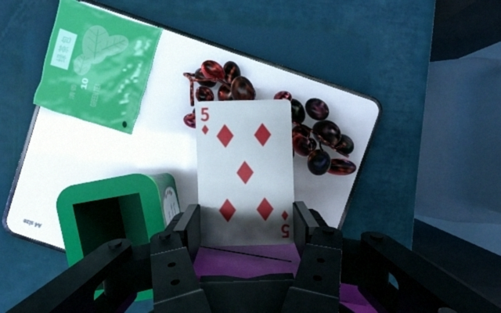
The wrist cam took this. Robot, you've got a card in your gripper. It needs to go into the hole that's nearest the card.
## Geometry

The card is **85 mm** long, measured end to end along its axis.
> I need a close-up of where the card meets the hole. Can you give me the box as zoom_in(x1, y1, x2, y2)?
zoom_in(70, 20, 330, 280)
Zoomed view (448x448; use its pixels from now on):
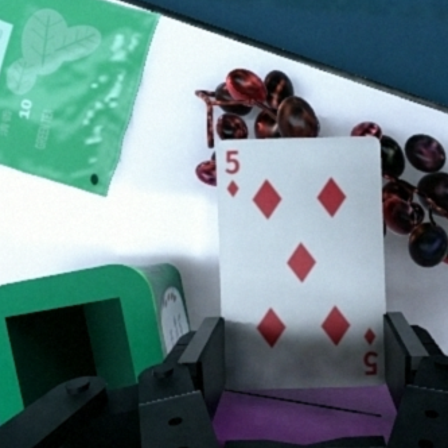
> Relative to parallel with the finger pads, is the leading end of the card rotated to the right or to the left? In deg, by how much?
0°
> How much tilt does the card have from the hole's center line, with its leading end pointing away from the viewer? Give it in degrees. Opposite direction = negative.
-2
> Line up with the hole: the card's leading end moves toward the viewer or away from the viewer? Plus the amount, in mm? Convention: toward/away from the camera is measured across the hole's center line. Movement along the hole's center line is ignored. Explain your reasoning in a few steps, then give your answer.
Leading end at (306, 387), hole at (302, 402)
Gap along the axis ≈ 8.2 mm
Pushed straight in, it lands at (301, 411)
Its miss has a component of 8.6 px toward the viewer
Scale that way ≈ 1.27 px/mm
Offset = 8.6 / 1.27 = 6.8 mm
So: 6.8 mm away
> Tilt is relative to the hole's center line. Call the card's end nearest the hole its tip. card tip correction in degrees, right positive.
-12
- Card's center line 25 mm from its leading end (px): (303, 314)
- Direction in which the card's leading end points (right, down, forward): [0.03, 1.00, 0.00]
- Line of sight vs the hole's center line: 66°
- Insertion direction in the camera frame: [-0.17, 0.98, 0.05]
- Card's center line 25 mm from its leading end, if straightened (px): (318, 316)
